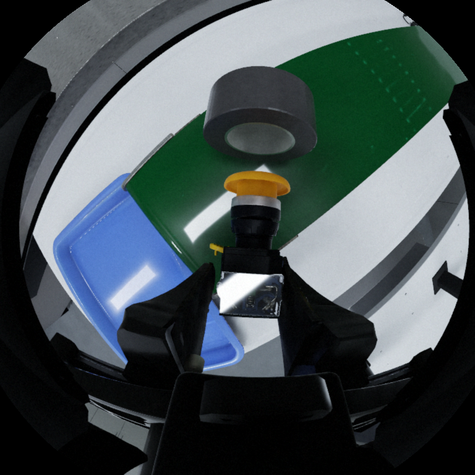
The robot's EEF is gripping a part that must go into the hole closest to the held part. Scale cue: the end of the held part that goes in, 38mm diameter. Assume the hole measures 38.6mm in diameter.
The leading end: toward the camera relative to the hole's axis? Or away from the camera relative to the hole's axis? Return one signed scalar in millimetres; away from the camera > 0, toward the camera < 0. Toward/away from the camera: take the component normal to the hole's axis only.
3.6
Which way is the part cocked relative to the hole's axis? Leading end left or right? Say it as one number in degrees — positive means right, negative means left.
-1
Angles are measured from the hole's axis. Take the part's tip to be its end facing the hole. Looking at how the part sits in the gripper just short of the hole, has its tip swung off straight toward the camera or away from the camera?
Its tip has swung 3° away from the camera.
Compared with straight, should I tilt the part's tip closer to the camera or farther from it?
Closer to the camera.
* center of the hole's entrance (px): (259,141)
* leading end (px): (257,179)
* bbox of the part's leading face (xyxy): [227, 168, 287, 188]
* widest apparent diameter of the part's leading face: 61 px
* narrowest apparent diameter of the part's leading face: 20 px
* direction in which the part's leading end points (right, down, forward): [0.07, -1.00, 0.03]
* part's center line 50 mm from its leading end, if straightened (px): (250,266)
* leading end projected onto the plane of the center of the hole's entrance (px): (259,143)
